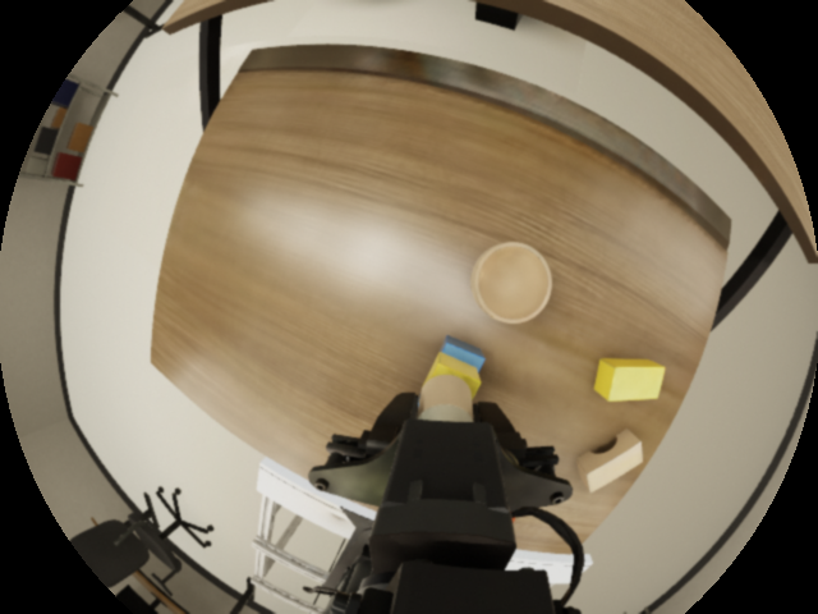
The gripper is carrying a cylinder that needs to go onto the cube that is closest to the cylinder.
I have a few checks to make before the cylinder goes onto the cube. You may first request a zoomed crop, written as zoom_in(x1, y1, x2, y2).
zoom_in(390, 320, 520, 450)
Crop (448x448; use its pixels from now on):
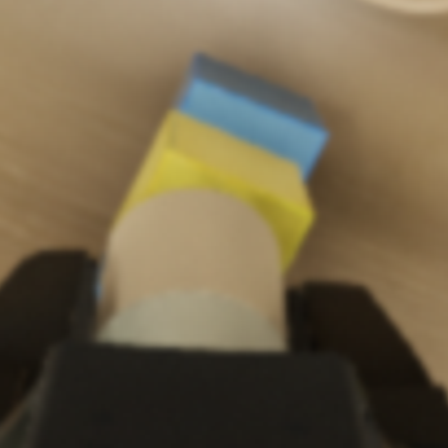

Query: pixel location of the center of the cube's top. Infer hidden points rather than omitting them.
(206, 252)

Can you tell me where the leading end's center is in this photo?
(192, 260)

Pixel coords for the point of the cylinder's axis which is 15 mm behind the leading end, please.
(190, 311)

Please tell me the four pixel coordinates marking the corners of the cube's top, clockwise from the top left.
(166, 147), (318, 214), (242, 349), (96, 287)

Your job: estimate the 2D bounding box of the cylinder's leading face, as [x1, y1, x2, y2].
[106, 186, 279, 327]

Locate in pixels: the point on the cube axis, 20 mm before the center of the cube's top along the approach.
(206, 300)

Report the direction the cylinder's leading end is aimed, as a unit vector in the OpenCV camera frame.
[0.13, -0.28, 0.95]

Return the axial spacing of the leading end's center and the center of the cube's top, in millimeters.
3.8 mm

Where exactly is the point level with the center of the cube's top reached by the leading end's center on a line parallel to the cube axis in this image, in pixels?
(192, 252)

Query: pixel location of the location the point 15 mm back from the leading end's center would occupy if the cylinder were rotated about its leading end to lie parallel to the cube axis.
(191, 296)

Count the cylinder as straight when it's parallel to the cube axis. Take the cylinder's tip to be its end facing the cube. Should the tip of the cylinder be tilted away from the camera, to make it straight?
Yes

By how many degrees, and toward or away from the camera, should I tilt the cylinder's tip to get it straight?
11 degrees, away from the camera.

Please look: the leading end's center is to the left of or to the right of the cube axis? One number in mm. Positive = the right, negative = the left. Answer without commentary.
-2.4

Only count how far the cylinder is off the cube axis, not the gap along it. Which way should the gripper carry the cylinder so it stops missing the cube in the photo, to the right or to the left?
It should carry it to the right.
